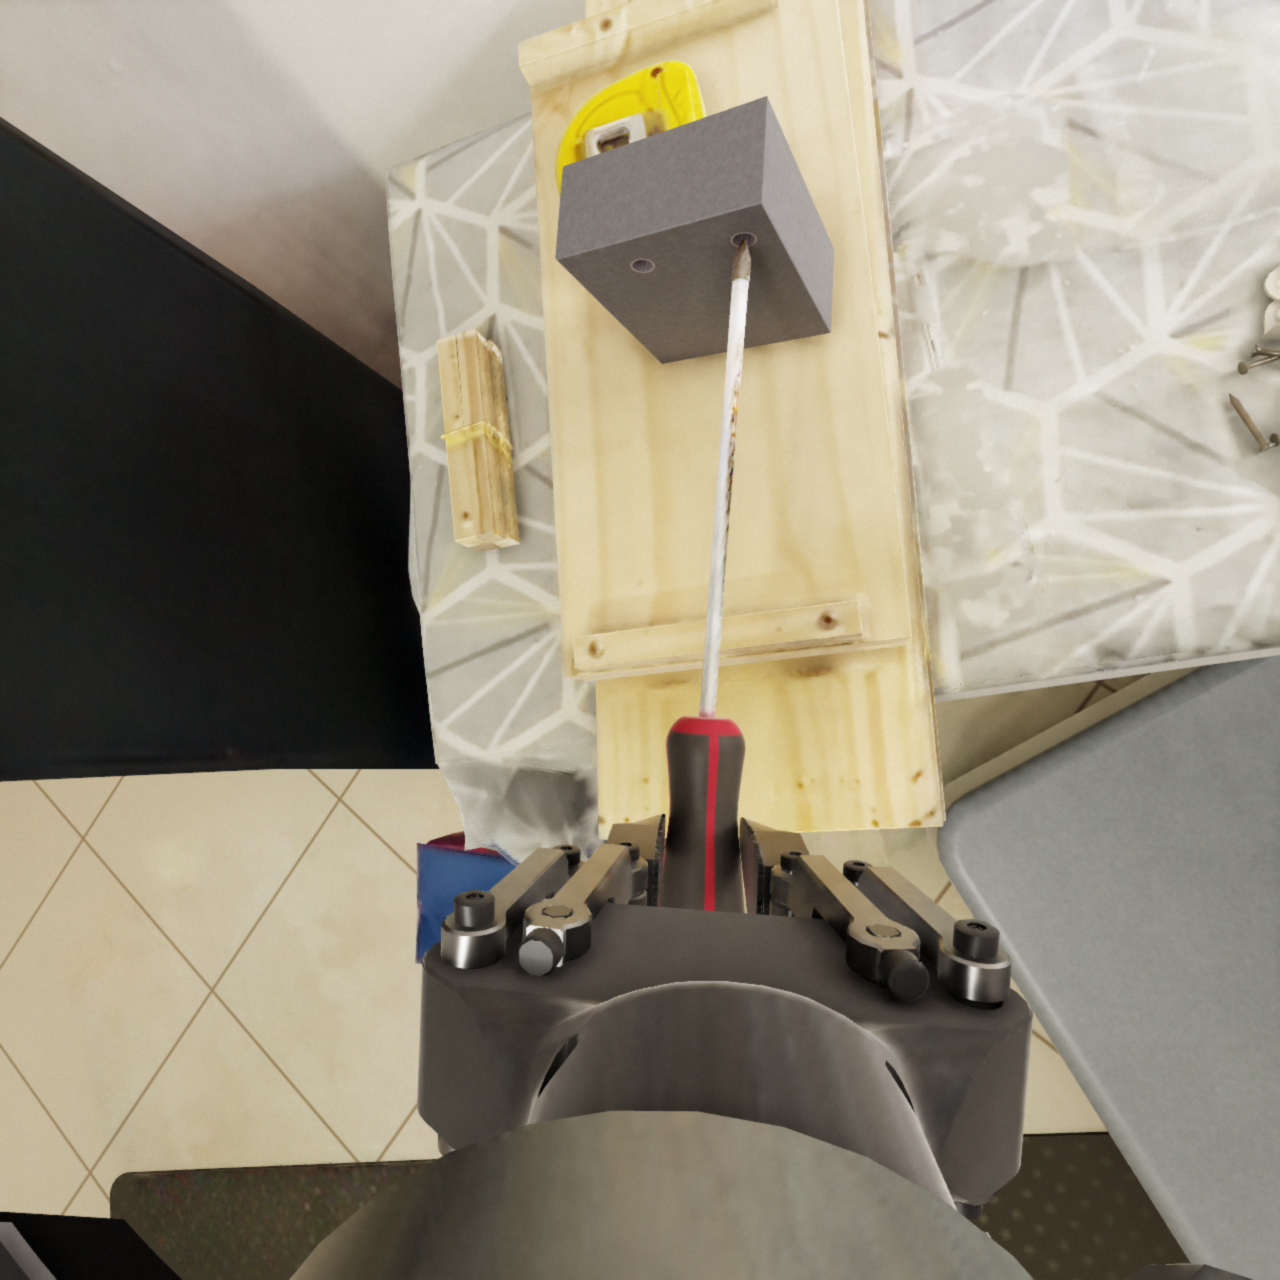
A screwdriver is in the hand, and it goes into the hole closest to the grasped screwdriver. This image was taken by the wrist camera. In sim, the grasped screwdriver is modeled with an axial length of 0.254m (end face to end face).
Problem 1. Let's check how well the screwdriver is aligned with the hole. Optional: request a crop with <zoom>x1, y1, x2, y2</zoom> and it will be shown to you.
<zoom>670, 180, 810, 320</zoom>
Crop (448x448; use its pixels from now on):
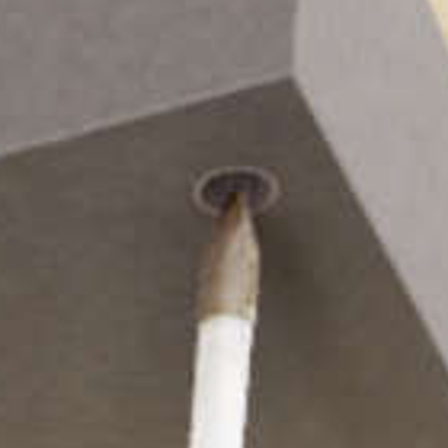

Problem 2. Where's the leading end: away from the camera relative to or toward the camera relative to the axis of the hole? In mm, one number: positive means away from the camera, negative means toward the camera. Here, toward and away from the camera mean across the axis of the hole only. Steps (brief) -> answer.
Leading end at (235, 195), hole at (235, 191)
Gap along the axis ≈ 0.7 mm
Pushed straight in, it lands at (235, 189)
Its miss has a component of 2.7 px toward the camera
Scale that way ≈ 6.65 px/mm
Offset = 2.7 / 6.65 = 0.4 mm
Answer: -0.4

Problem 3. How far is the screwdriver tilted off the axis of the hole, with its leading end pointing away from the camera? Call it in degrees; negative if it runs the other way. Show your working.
If it were straight, the screwdriver would be seen about 56° from end-on
It's seen about 61° from end-on
Its back end leans 61 - 56 = 5° away from the camera, so its leading end points toward the camera
Answer: -5
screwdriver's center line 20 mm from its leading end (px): (224, 403)
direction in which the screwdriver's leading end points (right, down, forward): [0.05, -1.00, 0.03]
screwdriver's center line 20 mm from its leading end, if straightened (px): (224, 395)
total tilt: 4°
